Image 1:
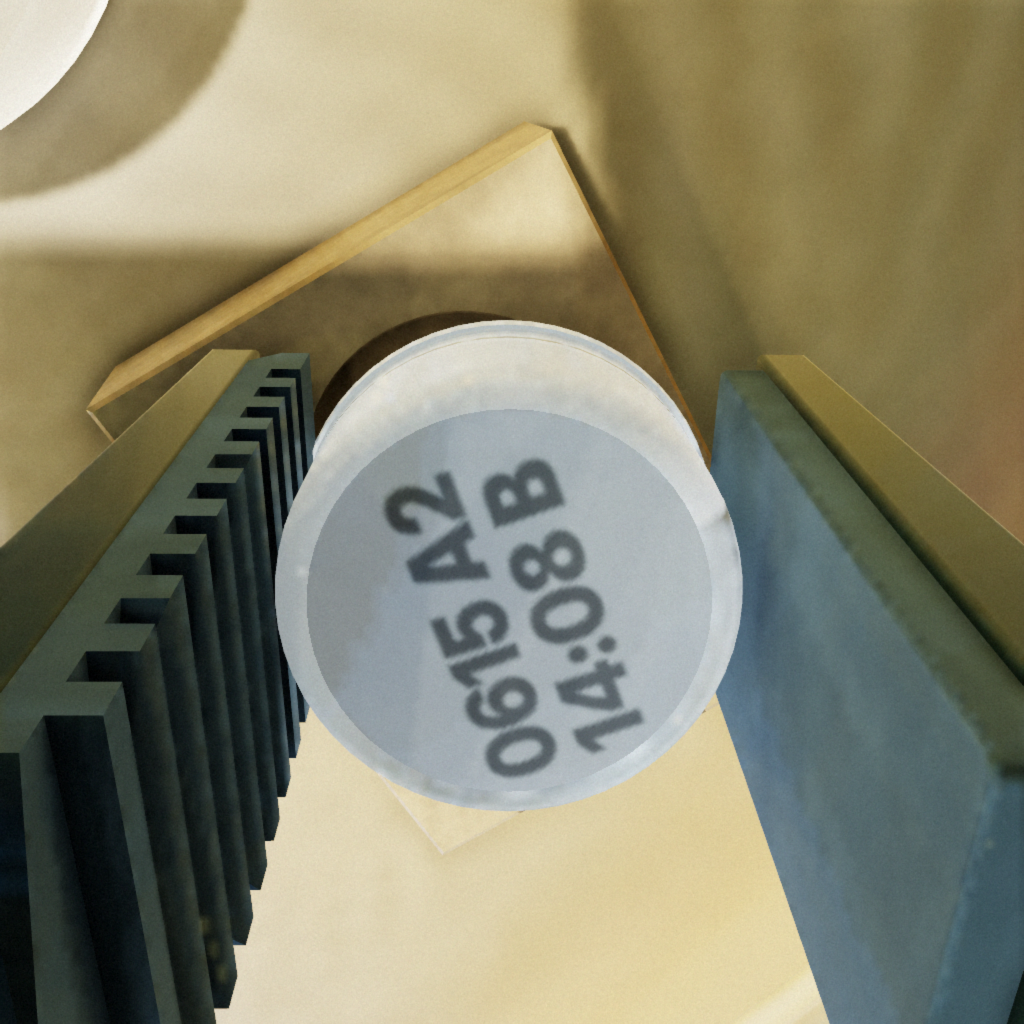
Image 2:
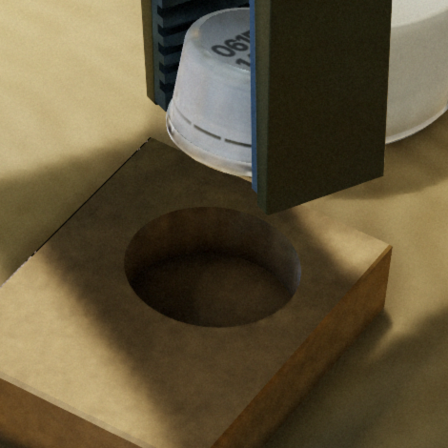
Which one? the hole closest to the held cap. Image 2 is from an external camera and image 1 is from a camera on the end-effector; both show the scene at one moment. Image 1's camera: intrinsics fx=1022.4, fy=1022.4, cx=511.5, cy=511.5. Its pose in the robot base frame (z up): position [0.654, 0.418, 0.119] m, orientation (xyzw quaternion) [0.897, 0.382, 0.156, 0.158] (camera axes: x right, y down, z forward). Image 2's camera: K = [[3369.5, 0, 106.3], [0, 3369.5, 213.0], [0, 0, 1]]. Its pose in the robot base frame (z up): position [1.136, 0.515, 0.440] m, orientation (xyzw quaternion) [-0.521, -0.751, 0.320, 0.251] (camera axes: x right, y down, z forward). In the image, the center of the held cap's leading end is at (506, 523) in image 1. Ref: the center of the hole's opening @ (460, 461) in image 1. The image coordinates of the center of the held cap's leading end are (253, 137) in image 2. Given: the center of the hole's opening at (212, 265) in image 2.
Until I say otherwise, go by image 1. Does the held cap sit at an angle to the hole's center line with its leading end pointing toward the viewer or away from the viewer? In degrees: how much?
Away, 11°
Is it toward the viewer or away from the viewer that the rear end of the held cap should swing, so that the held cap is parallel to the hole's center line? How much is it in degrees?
Away, 11°
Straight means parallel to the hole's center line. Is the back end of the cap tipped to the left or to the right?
left
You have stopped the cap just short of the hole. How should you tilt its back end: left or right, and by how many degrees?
Right, 5°
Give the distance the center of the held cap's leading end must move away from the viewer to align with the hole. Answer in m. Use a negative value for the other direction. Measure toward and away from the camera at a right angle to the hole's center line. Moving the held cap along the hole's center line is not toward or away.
+0.0057
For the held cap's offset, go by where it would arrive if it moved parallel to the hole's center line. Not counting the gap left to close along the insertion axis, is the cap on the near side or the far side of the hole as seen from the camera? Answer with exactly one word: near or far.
near
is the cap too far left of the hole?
no
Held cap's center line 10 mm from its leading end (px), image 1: (507, 561)
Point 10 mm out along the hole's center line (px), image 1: (472, 498)
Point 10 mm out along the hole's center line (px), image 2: (216, 226)
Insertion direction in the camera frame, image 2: [-0.04, 0.74, 0.67]
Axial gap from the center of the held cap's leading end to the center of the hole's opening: 0.0295 m
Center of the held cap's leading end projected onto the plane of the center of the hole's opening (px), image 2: (241, 257)
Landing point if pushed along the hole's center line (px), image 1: (463, 408)
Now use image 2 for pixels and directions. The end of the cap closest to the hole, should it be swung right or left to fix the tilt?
It should be swung right.
